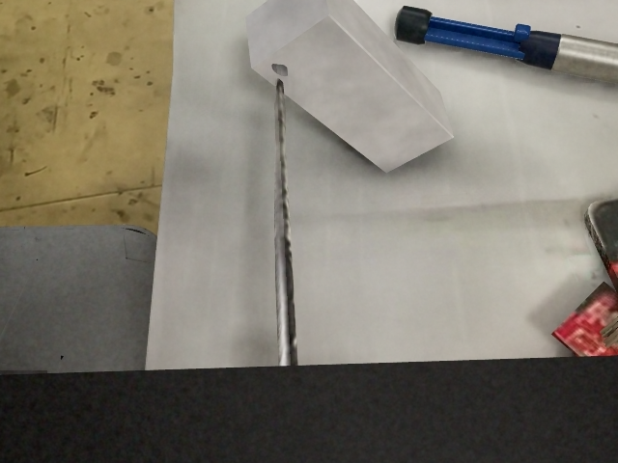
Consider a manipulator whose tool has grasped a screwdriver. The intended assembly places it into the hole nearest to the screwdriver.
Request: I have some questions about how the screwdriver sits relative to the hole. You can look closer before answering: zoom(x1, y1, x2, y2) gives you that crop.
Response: zoom(220, 40, 320, 140)
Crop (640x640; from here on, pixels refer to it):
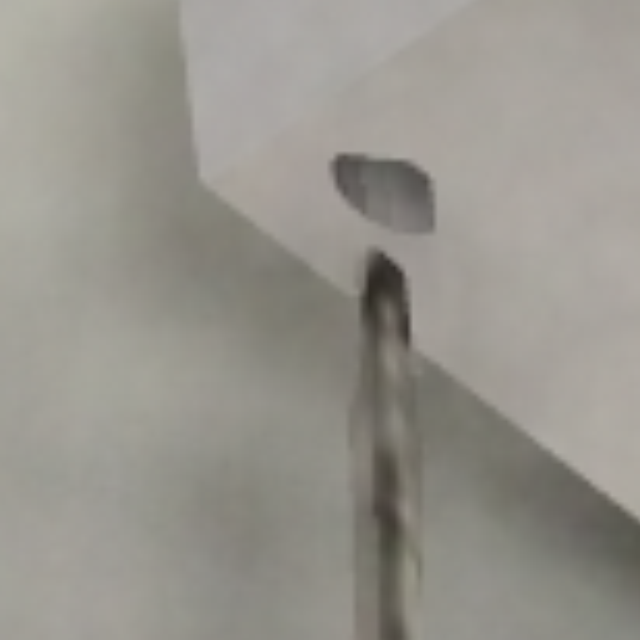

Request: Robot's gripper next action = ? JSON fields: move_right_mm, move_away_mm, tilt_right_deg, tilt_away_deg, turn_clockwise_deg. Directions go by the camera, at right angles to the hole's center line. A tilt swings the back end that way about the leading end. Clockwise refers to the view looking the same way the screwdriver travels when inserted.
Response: {"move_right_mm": 0.8, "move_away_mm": -4.3, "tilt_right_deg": 5, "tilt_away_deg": 2, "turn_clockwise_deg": 0}
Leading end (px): (384, 260)
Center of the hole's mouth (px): (389, 191)
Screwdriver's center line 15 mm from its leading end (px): (387, 463)
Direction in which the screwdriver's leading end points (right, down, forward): [-0.04, -0.84, 0.54]
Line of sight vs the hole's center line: 45.3°
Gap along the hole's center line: 1 mm
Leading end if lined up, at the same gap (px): (391, 202)
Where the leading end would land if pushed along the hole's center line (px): (382, 249)
